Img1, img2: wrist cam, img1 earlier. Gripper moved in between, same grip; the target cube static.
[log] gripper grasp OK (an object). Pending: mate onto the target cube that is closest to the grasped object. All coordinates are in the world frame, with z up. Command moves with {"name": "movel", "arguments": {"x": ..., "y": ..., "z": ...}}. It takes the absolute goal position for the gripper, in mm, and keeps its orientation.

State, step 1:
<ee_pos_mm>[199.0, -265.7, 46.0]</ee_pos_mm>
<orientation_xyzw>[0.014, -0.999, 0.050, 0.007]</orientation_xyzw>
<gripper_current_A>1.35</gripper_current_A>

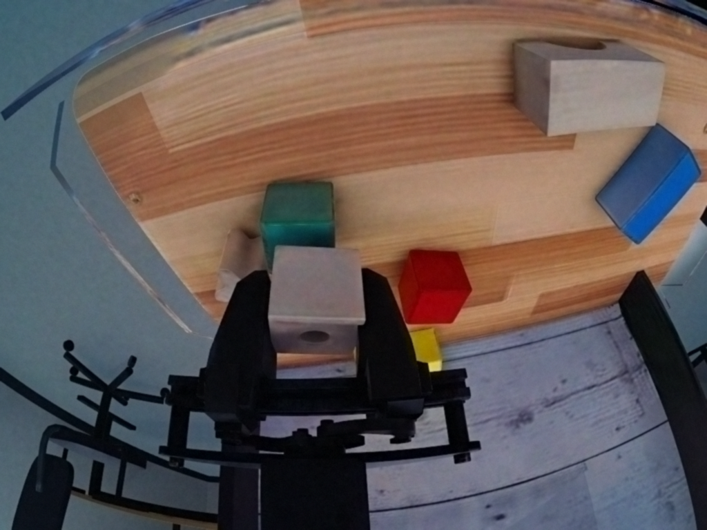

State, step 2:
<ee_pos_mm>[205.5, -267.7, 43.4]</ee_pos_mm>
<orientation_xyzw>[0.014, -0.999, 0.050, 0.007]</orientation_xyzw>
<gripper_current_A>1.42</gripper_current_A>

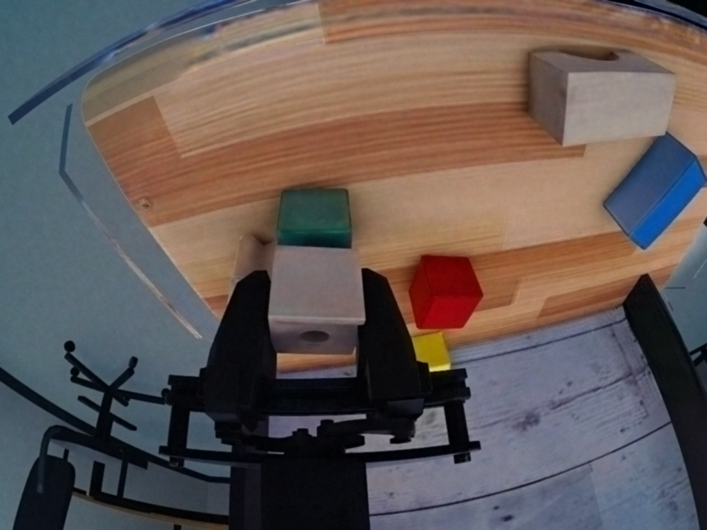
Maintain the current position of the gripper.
{"name": "movel", "arguments": {"x": 205.5, "y": -267.7, "z": 43.4}}
